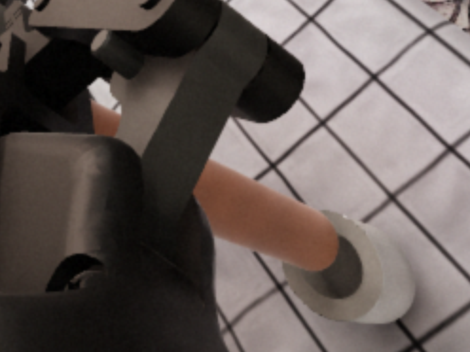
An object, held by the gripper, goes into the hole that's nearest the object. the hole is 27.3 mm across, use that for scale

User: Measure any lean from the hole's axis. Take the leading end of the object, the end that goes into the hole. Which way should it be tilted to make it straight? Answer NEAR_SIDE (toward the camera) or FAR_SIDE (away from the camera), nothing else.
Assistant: FAR_SIDE
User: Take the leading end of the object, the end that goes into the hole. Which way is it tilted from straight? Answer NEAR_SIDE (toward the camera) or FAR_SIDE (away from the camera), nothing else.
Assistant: NEAR_SIDE
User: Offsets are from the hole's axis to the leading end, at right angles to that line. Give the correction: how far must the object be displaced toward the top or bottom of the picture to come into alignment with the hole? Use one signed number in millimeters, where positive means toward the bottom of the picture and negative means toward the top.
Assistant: +7.8 mm
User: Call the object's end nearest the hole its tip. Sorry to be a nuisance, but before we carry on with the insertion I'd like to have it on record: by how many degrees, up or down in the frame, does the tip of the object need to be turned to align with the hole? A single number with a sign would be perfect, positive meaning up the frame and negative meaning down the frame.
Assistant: +4°
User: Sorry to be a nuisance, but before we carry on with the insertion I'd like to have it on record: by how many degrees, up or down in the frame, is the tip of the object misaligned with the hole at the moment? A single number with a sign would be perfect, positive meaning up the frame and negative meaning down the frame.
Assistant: -4°
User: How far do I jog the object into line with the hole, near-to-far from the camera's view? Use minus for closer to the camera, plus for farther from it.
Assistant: -7.2 mm
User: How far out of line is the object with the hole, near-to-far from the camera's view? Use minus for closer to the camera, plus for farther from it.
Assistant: +7.2 mm
